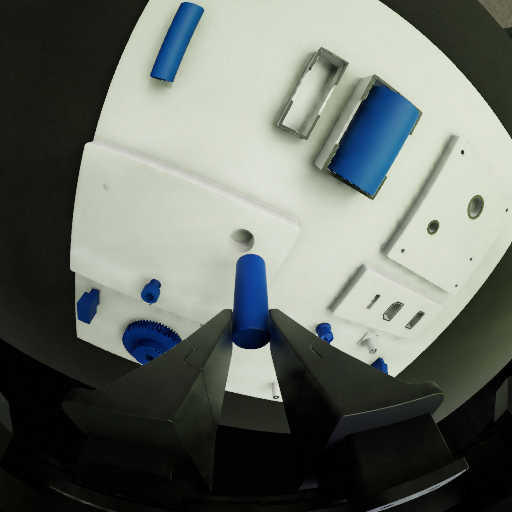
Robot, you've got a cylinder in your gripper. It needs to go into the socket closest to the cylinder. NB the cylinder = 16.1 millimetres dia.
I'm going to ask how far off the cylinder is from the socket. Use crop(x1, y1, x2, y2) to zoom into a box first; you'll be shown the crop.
crop(160, 210, 330, 380)
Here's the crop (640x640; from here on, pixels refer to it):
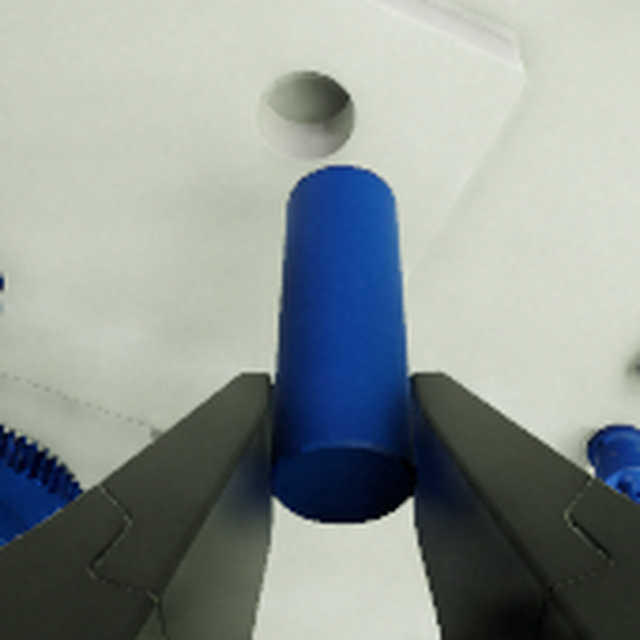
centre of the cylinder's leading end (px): (341, 207)
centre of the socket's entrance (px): (305, 117)
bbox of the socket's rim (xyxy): [255, 72, 355, 160]
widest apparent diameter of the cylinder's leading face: 111 px
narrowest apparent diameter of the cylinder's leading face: 87 px
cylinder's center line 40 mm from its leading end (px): (342, 423)
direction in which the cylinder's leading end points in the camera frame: [-0.02, -0.59, 0.81]
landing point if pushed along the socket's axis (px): (341, 125)
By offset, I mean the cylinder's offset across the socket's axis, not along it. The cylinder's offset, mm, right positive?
6.2 mm
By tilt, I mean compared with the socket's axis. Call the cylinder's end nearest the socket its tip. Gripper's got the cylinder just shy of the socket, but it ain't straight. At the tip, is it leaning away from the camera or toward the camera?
Toward
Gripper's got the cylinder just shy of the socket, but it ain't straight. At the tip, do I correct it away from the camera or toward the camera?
Away
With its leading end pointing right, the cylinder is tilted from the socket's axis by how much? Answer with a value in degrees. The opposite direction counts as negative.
0
